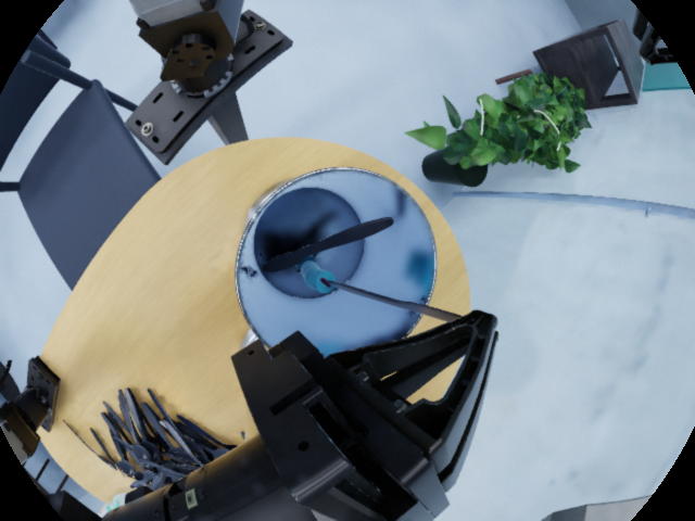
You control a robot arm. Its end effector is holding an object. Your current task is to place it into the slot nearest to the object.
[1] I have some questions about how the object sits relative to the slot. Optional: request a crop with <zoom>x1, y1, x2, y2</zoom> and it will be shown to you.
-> <zoom>300, 250, 410, 360</zoom>
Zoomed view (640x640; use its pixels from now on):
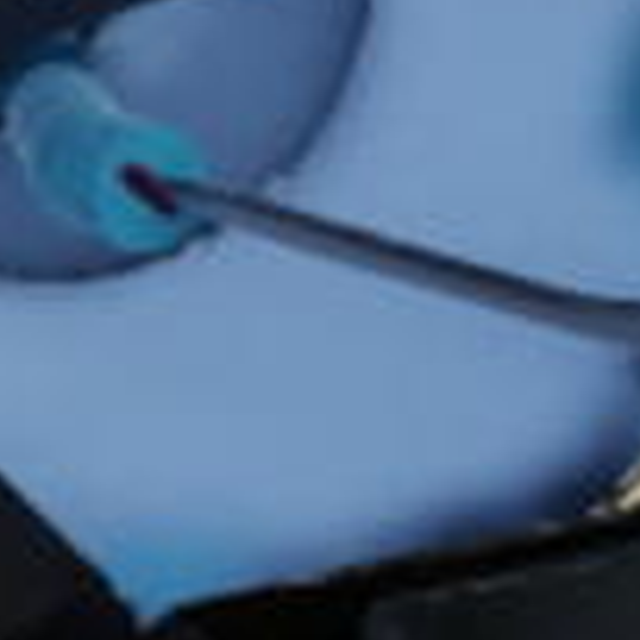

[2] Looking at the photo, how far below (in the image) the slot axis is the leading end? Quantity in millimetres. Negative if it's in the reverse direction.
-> -1.0

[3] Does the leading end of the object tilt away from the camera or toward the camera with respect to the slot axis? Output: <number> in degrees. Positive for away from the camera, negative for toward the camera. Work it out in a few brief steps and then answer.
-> If it were straight, the object would be seen about 31° from end-on
It's seen about 32° from end-on
Its tail end leans 32 - 31 = 1° away from the camera, so its leading end points toward the camera
Answer: -1

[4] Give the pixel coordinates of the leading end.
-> [169, 189]

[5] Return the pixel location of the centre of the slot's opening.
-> [151, 189]

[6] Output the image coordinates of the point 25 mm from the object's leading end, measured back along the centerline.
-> [257, 216]

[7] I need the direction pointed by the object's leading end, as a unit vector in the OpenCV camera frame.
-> [-0.56, -0.09, 0.82]

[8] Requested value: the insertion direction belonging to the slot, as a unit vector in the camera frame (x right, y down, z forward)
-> [-0.55, -0.10, 0.83]

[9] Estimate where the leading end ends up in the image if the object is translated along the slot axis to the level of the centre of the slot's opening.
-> [167, 188]
